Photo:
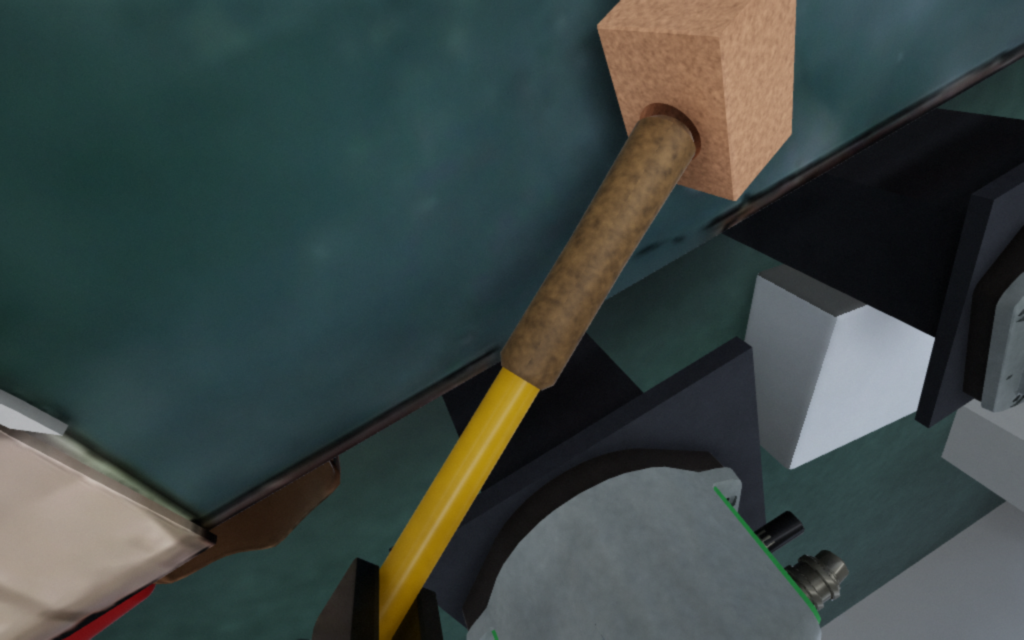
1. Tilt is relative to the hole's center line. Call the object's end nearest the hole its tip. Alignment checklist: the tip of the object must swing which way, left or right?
right

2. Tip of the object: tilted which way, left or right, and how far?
10.3° to the left

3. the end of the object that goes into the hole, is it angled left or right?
left

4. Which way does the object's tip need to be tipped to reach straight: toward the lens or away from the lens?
Away from the lens, by 3.6°.

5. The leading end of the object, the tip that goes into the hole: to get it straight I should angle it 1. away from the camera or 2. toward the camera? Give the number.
1

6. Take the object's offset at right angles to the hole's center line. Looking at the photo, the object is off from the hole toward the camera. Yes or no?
Yes

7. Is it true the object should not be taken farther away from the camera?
No
